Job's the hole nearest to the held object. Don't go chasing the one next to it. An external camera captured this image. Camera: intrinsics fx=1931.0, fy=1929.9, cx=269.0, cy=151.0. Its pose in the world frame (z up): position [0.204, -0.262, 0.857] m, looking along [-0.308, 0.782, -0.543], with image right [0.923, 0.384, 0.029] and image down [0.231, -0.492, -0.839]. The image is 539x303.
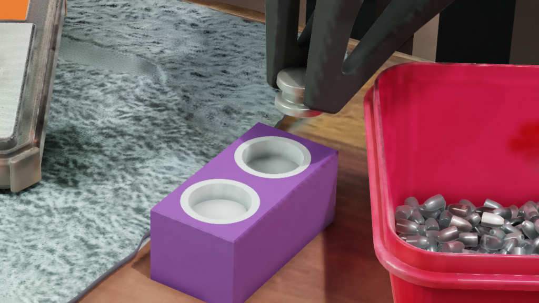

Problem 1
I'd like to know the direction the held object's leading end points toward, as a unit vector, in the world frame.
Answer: [-0.01, -0.11, -0.99]
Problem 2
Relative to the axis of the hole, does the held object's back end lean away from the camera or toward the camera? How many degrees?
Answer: 6° away
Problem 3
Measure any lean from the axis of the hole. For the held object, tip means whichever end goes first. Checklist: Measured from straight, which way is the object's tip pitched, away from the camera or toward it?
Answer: The tip is pitched 6° toward the camera.
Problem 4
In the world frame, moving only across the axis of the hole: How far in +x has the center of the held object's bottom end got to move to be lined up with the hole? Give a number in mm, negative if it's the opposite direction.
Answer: -9
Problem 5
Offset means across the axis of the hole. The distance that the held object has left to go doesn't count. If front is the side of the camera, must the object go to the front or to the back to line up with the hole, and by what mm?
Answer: To the back, 4 mm.
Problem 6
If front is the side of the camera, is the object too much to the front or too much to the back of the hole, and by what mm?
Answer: Too much to the front, 4 mm.
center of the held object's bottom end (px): [300, 106]
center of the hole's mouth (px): [272, 156]
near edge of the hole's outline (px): [271, 174]
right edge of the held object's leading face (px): [326, 108]
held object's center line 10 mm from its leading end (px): [302, 79]
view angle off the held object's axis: 64°
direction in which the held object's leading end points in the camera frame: [-0.08, 0.89, 0.46]
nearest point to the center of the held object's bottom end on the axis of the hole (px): [274, 100]
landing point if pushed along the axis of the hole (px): [297, 163]
